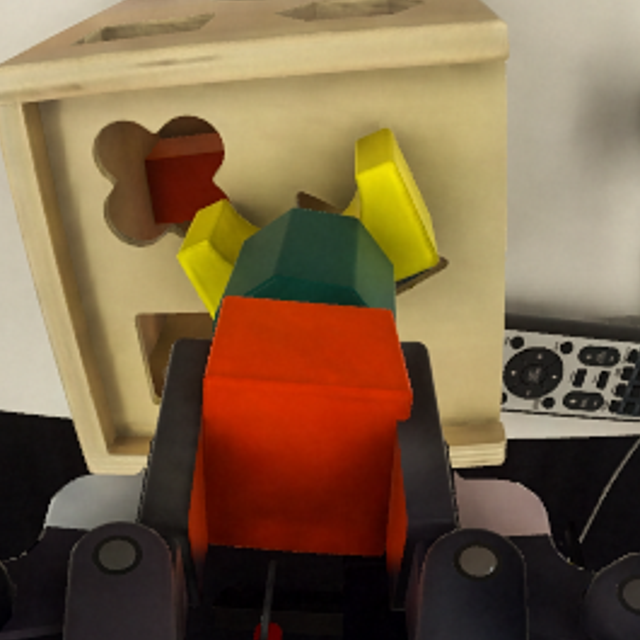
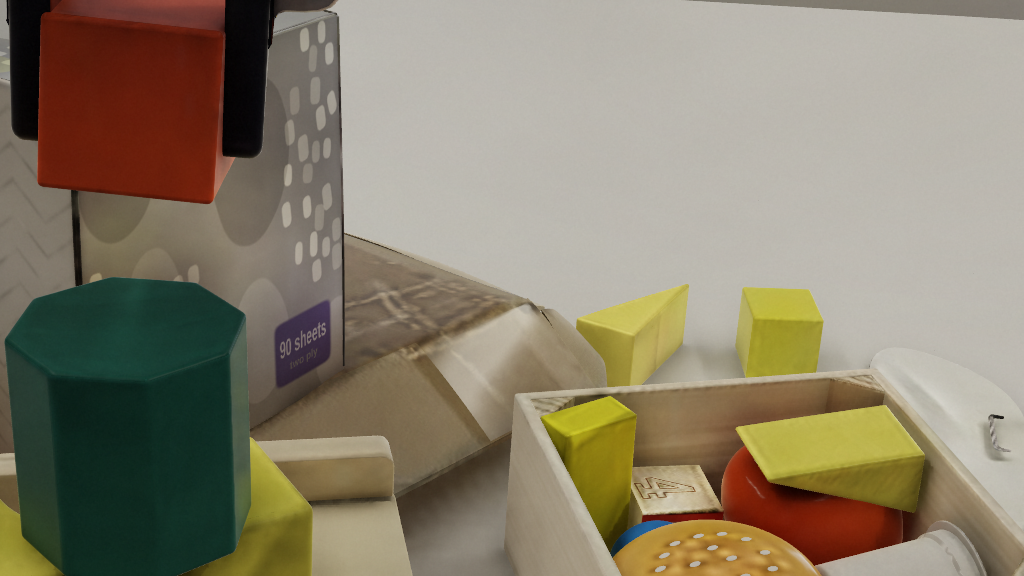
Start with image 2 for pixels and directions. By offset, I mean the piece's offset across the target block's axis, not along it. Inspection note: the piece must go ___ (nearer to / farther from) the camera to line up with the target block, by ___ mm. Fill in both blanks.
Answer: Nearer to, 11.9 mm
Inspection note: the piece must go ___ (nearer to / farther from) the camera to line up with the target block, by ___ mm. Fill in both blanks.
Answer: Nearer to, 11.9 mm
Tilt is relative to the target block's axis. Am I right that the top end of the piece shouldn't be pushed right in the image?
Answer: Yes
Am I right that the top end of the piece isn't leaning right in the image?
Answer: No
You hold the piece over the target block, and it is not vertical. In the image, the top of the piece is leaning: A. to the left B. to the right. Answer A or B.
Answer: B
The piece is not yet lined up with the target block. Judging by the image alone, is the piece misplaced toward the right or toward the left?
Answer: Toward the right
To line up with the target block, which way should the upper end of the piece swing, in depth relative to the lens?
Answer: Toward the lens
